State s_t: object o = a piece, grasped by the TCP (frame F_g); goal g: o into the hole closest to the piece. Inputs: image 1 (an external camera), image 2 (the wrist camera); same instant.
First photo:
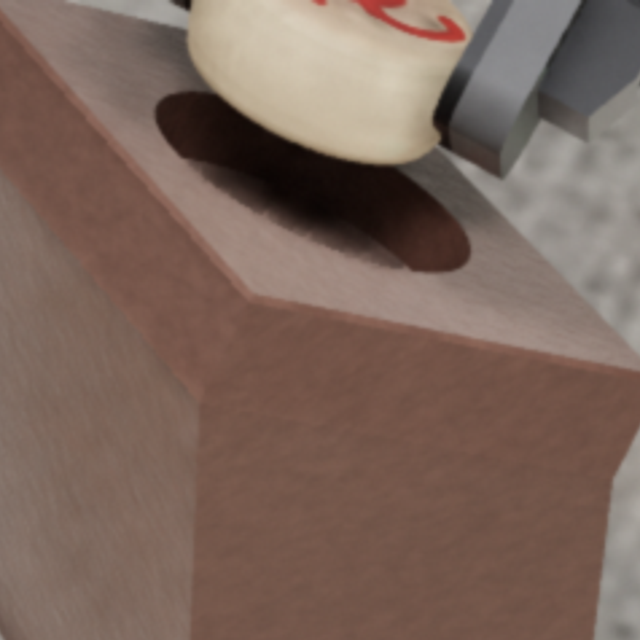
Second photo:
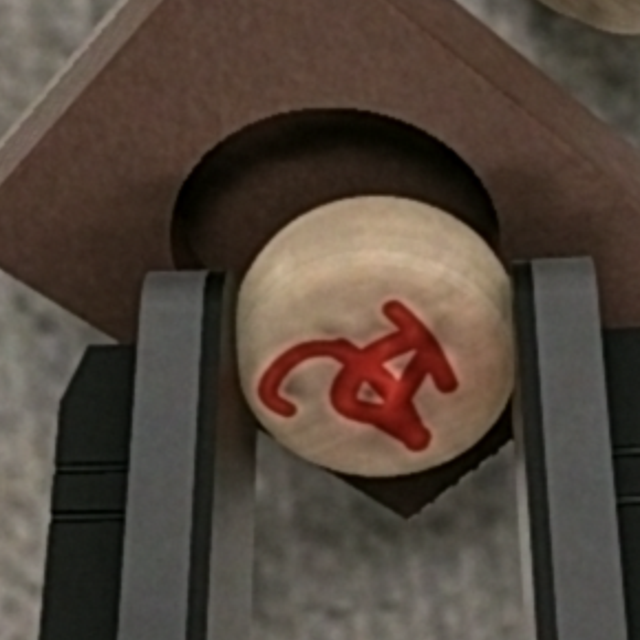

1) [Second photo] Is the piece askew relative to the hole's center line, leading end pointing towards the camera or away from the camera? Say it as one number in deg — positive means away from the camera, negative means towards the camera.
5

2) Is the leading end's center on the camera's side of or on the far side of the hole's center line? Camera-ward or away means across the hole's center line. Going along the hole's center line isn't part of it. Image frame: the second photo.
far side

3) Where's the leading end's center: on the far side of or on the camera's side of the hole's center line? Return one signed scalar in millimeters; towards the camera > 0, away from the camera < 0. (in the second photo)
-1

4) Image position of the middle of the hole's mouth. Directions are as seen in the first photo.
[313, 181]

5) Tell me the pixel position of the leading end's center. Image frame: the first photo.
[306, 98]

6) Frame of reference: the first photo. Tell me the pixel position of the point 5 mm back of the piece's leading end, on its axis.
[329, 49]

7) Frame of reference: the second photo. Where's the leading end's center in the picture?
[379, 303]

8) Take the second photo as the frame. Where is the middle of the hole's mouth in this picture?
[335, 249]

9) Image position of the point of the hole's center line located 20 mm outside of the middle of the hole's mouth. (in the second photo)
[325, 394]

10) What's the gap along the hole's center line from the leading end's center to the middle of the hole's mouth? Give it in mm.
6 mm

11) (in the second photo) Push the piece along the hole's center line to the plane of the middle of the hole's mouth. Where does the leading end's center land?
[380, 264]

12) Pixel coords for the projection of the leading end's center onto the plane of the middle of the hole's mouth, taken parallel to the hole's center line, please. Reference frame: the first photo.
[279, 154]

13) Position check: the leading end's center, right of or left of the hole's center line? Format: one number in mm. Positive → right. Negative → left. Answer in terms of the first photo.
-4

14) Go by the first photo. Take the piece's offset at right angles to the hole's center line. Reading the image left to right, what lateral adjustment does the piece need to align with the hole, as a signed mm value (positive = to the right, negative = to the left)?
+4 mm

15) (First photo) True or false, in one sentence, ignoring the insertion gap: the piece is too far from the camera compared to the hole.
True, it is too far from the camera.
